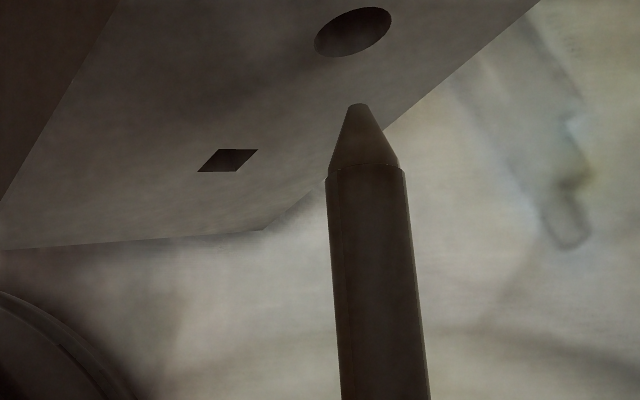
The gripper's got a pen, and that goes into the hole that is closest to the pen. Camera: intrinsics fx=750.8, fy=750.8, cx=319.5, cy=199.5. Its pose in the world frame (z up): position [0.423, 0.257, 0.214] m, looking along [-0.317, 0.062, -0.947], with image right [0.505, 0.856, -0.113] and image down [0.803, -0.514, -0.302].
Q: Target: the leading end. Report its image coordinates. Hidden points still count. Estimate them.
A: (357, 105)
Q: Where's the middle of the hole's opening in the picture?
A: (352, 33)
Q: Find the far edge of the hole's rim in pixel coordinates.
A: (359, 51)
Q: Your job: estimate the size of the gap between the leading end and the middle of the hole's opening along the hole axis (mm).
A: 12
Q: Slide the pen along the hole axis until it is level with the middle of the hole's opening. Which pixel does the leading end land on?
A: (332, 40)
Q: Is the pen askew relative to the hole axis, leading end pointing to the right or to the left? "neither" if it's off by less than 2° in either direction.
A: right
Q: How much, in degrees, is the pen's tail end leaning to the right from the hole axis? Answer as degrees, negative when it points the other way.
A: -14
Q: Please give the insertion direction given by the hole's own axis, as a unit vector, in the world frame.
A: [-0.98, 0.21, 0.00]
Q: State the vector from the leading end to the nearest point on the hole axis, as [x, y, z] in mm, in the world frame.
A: [0.7, 3.4, 0.1]
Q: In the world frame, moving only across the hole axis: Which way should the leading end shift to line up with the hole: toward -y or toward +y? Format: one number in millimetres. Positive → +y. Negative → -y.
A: 3
